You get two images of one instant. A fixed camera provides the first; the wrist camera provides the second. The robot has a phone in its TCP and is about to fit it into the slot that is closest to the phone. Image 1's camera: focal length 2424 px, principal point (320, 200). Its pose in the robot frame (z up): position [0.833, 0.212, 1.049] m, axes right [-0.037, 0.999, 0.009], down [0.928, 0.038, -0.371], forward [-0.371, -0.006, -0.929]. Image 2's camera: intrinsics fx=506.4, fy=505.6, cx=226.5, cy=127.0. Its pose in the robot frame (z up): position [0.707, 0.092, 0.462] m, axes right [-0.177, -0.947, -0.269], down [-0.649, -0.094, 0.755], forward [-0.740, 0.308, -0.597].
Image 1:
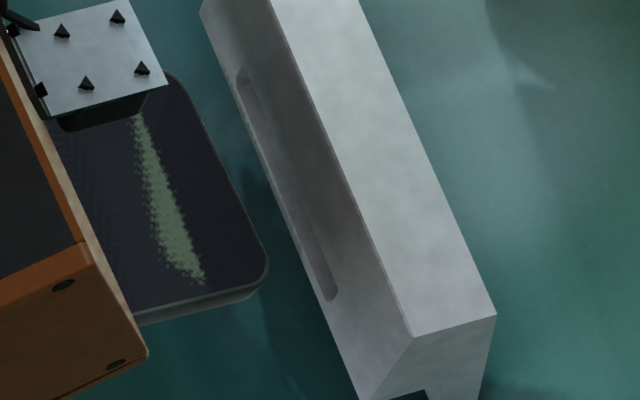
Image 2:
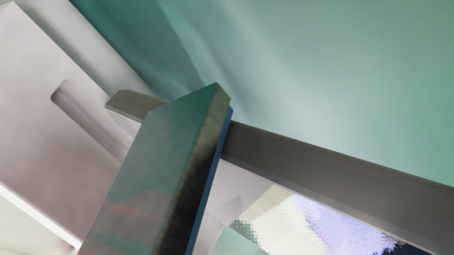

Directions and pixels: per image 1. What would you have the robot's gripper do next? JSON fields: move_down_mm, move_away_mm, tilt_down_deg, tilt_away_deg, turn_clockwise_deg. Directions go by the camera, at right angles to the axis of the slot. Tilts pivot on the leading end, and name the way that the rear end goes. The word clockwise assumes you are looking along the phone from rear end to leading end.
{"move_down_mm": 6.6, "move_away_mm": -7.2, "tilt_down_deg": 1, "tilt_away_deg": 14, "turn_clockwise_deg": -1}
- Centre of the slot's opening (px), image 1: (285, 183)
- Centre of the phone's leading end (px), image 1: (220, 177)
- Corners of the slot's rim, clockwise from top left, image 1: (243, 62), (339, 290), (328, 307), (234, 81)
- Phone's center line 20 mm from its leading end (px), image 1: (168, 188)
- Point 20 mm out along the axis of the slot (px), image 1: (226, 198)
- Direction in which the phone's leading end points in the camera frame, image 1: [0.78, -0.18, 0.61]
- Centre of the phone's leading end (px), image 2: (171, 159)
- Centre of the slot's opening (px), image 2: (128, 151)
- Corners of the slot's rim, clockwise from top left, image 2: (68, 74), (191, 193), (178, 215), (48, 98)
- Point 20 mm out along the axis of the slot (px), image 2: (156, 154)
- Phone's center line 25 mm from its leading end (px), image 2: (200, 174)
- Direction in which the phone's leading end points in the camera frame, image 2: [-0.52, -0.17, 0.84]
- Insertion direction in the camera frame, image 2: [-0.69, -0.04, 0.72]
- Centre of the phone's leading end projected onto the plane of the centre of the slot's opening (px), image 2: (146, 155)
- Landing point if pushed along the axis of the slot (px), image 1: (271, 165)

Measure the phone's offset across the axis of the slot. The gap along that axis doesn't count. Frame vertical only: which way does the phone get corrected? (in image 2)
Toward the top

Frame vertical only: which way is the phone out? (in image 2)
Toward the bottom
